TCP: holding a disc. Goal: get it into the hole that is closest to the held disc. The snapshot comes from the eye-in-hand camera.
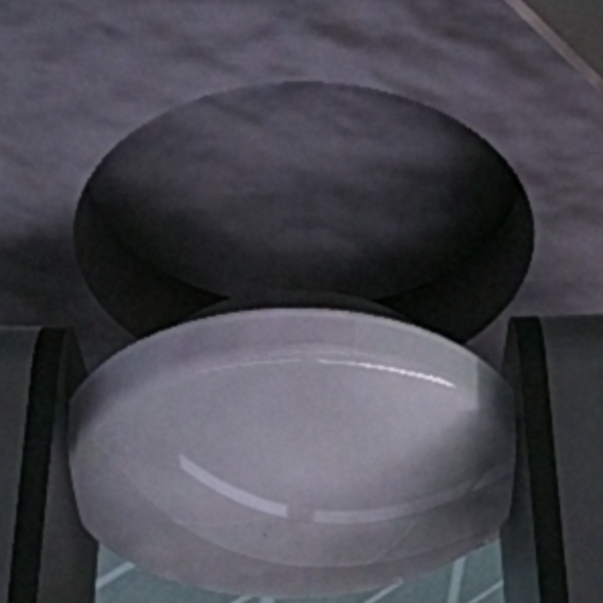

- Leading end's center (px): (296, 378)
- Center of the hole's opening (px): (305, 246)
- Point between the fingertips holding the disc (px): (294, 474)
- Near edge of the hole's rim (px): (308, 81)
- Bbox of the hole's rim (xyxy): [73, 81, 533, 386]
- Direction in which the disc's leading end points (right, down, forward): [-0.04, -0.72, 0.69]
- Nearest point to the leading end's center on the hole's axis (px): (304, 322)
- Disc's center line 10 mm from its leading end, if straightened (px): (294, 509)
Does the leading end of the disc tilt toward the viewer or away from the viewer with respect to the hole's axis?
Toward
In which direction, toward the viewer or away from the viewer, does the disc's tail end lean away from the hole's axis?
Away
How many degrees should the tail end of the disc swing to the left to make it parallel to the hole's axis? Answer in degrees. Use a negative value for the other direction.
0
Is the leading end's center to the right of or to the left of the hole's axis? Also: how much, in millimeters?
0 mm
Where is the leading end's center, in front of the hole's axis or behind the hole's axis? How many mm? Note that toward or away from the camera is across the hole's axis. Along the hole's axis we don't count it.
6 mm behind
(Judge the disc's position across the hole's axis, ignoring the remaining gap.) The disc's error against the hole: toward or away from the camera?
Away
